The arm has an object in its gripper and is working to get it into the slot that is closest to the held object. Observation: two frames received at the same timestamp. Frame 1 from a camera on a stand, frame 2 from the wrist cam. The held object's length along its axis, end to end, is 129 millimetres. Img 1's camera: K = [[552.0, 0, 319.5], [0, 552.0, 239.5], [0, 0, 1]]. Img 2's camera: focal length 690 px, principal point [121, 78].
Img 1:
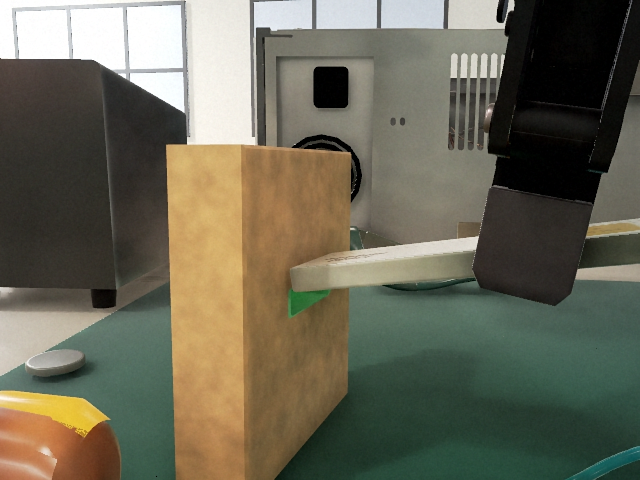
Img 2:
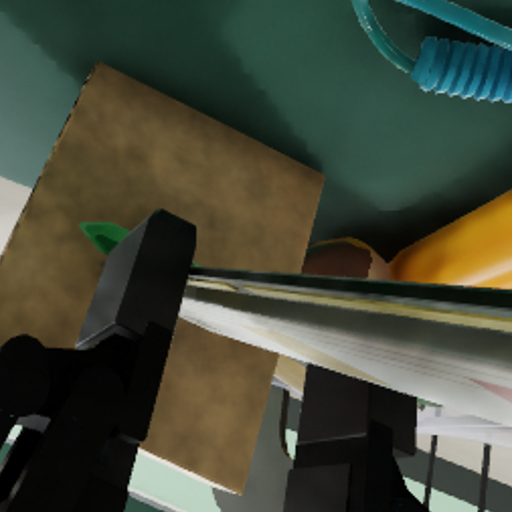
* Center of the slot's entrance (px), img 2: [145, 256]
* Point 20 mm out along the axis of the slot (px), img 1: [385, 297]
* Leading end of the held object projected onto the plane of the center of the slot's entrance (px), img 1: [307, 269]
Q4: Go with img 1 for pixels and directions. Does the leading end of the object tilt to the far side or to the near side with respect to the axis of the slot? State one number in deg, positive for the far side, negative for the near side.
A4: 4
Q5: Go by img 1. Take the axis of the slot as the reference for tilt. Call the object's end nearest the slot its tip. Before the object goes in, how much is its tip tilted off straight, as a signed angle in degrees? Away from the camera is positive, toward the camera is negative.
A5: +4°
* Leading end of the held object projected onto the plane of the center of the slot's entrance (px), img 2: [155, 292]
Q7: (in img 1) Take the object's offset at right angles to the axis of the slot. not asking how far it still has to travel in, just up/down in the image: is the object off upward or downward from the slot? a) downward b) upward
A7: b
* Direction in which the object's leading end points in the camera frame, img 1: [-0.90, 0.11, 0.41]
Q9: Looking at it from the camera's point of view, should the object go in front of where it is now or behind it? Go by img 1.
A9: behind
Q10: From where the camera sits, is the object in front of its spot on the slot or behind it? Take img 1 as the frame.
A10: in front
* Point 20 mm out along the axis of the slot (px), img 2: [173, 240]
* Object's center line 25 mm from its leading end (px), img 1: [408, 260]
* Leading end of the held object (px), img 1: [316, 269]
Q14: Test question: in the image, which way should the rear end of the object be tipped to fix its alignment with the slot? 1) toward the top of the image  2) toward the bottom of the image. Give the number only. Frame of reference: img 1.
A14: 2
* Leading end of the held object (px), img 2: [159, 291]
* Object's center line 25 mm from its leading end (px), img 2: [195, 298]
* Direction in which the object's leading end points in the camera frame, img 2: [-0.23, 0.23, 0.94]
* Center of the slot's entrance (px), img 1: [314, 290]
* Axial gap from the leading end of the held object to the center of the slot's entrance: 0.002 m
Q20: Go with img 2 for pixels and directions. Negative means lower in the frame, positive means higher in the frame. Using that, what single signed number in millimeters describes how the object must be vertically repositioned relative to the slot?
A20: +9 mm
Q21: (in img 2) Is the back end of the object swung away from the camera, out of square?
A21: No
